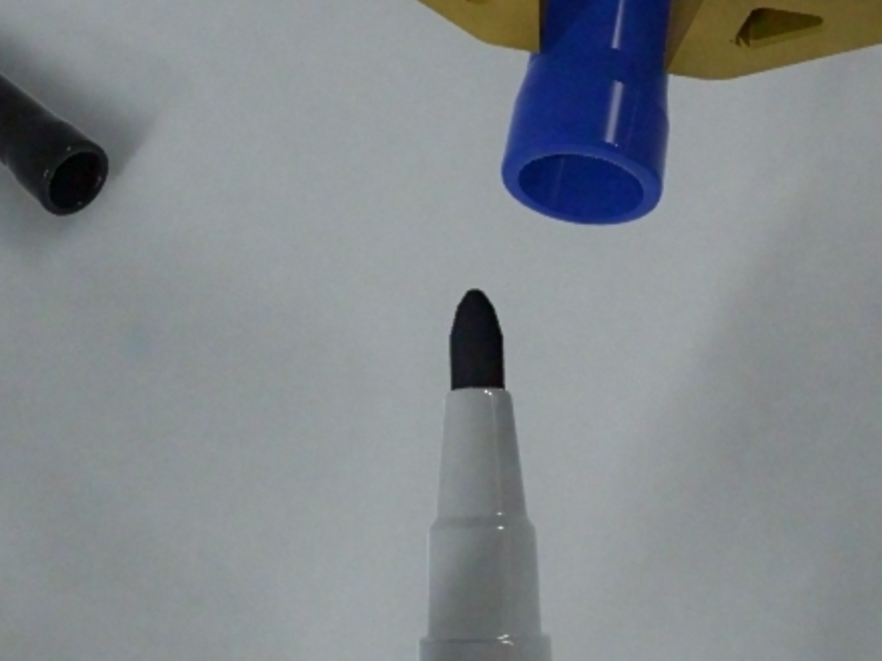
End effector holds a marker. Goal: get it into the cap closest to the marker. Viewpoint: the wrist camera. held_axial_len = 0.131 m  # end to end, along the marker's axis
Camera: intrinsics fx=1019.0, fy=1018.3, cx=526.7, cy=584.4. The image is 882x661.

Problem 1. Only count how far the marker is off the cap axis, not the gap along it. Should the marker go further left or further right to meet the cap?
right
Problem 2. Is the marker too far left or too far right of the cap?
left
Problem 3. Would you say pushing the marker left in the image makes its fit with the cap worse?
Yes
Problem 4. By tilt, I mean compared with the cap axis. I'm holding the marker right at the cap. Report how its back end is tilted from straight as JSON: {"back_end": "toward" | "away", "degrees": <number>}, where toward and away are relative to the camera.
{"back_end": "away", "degrees": 7}
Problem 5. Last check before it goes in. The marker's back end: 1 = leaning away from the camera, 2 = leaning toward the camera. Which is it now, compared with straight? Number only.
1
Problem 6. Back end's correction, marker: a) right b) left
b
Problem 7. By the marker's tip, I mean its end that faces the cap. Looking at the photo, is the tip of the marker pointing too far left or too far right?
It's pointing too far left.
